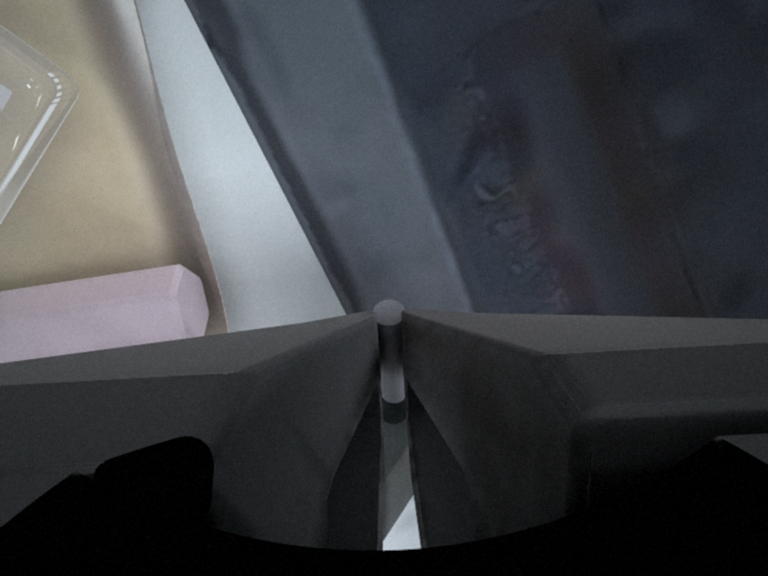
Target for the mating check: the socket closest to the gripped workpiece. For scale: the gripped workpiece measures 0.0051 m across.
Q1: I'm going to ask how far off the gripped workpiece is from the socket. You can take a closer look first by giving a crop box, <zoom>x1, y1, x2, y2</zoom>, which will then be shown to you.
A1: <zoom>320, 320, 470, 470</zoom>
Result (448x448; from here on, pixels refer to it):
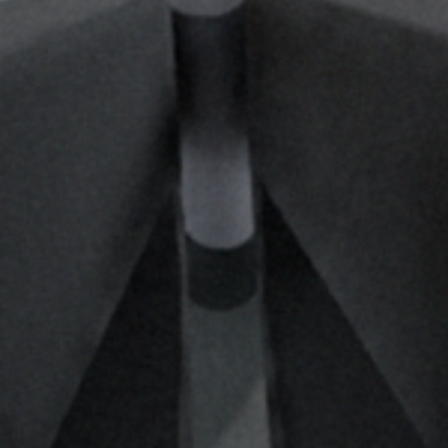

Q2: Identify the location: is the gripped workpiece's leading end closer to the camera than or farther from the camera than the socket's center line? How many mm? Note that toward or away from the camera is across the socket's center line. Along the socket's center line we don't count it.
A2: farther, 1.7 mm

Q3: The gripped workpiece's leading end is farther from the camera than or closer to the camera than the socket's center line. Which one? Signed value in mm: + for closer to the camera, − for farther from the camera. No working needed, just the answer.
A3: -1.7

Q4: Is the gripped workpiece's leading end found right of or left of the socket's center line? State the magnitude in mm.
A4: right, 0.4 mm

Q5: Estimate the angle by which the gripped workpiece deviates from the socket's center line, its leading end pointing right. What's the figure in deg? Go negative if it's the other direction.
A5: -0.7
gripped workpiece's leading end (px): [221, 213]
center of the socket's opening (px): [220, 270]
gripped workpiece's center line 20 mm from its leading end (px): [209, 44]
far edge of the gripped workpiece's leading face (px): [217, 177]
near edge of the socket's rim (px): [224, 311]
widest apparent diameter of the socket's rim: 87 px
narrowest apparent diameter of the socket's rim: 81 px
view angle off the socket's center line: 24.7°
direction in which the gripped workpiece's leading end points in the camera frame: [0.05, 0.61, 0.79]
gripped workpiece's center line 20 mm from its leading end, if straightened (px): [205, 49]
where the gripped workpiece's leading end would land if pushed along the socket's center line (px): [224, 245]
